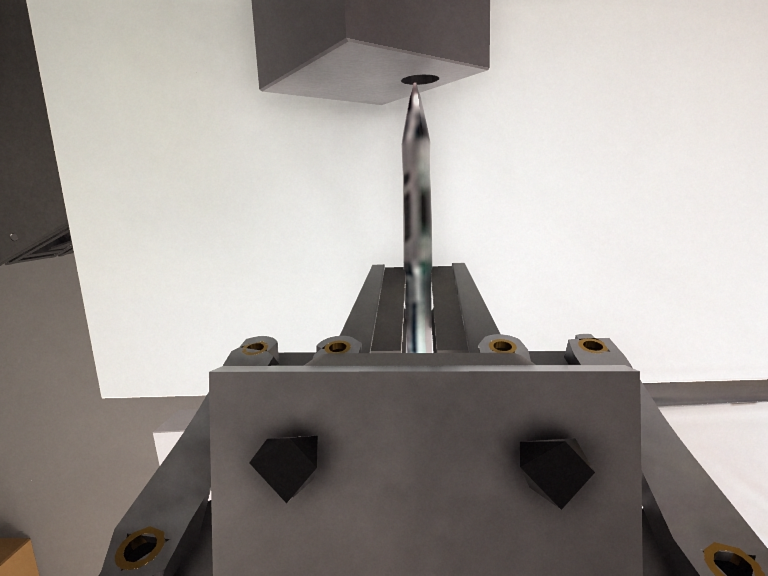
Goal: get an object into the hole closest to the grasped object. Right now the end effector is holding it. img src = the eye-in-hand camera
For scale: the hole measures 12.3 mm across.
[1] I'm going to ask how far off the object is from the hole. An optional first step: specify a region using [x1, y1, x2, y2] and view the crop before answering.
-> [350, 50, 470, 170]
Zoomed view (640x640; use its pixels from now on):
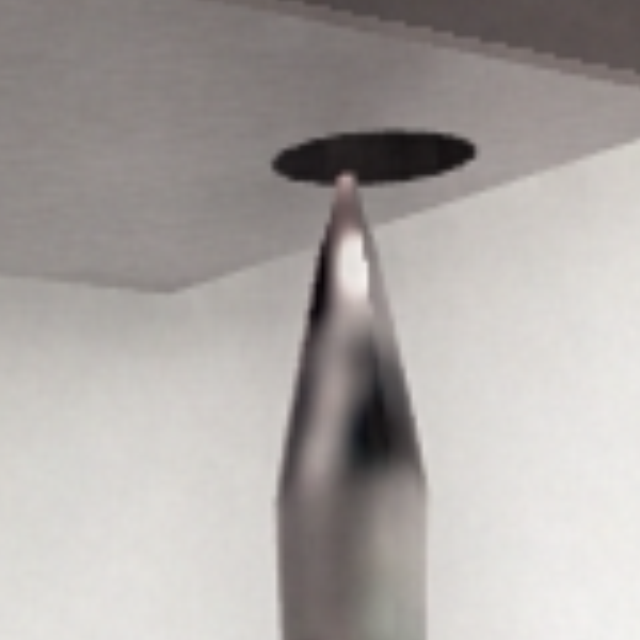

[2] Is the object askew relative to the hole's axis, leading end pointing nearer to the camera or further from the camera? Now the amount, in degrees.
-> 0 degrees

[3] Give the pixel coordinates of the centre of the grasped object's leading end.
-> (346, 176)

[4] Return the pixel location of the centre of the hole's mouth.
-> (373, 159)

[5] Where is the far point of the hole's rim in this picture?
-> (373, 185)

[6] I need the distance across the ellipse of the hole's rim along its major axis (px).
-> 207

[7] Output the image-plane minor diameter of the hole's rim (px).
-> 54

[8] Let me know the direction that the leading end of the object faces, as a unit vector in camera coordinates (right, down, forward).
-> [-0.03, -0.98, -0.19]

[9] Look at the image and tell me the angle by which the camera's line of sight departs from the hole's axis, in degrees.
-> 76

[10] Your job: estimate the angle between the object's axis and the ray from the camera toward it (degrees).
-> 76

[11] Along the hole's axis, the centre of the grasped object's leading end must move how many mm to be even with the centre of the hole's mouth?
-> 0.1 mm

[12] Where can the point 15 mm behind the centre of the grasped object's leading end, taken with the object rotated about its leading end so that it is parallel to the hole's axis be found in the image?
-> (352, 430)

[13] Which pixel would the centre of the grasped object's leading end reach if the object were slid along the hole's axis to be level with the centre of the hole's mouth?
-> (346, 175)

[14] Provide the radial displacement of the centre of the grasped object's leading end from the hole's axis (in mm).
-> 3.7

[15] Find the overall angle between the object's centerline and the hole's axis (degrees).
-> 1
